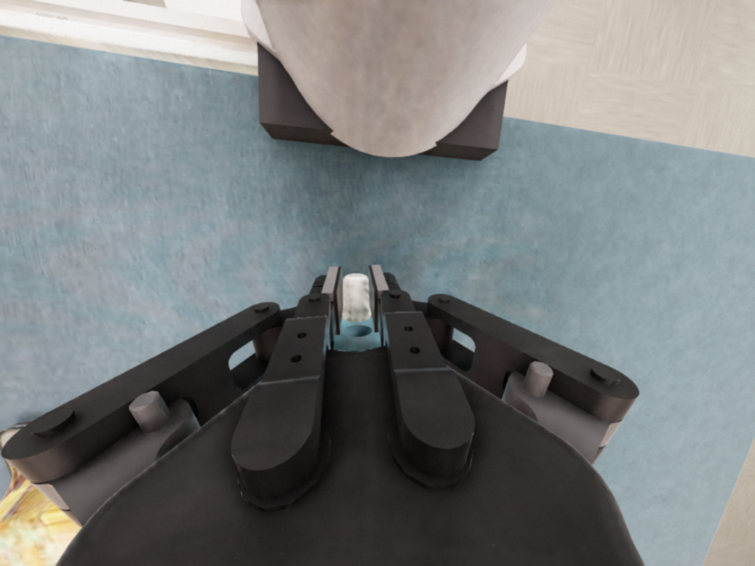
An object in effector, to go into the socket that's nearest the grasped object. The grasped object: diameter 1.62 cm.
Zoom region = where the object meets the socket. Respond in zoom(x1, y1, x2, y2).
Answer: zoom(310, 260, 410, 360)
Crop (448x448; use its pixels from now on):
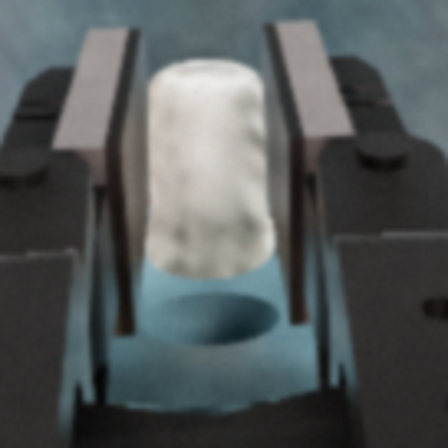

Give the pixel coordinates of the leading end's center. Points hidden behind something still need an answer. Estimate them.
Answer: x=210, y=248

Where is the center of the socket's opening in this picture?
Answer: x=211, y=317

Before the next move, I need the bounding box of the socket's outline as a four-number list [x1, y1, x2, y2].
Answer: [141, 292, 280, 345]

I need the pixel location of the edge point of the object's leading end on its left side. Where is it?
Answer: x=145, y=251

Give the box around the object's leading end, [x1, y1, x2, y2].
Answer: [145, 220, 274, 280]

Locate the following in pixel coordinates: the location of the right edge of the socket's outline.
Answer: x=280, y=314

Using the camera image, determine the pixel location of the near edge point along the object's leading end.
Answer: x=211, y=280

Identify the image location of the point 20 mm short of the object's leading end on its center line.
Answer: x=206, y=98

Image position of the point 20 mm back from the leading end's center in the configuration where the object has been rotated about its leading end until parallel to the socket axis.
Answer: x=206, y=92

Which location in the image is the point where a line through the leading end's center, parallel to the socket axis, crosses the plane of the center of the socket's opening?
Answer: x=211, y=316

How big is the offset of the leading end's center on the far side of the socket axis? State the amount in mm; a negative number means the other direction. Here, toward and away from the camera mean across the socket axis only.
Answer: 0.2

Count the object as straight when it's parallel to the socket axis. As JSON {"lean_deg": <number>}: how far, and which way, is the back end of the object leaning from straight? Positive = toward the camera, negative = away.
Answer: {"lean_deg": 9}

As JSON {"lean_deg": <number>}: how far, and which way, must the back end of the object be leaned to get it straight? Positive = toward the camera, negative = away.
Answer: {"lean_deg": -9}
